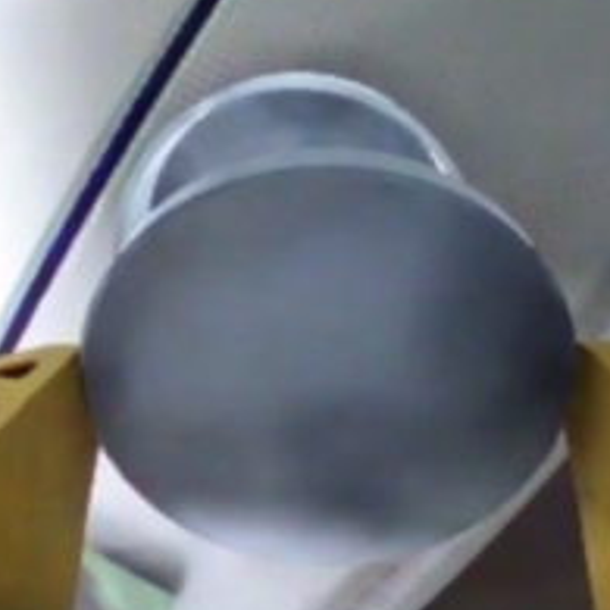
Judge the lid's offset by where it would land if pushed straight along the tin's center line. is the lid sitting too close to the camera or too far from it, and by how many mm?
too far from the camera, 8.4 mm
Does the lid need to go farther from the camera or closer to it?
Closer to the camera, by 8.4 mm.
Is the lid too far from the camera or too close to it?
Too far from the camera, by 8.4 mm.
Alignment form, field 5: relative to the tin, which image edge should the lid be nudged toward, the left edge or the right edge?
Left edge
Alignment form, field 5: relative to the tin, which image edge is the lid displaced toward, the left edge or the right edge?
Right edge
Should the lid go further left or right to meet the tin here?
left
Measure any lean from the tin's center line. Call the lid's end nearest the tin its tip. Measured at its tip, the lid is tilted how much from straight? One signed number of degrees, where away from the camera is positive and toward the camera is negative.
-8°
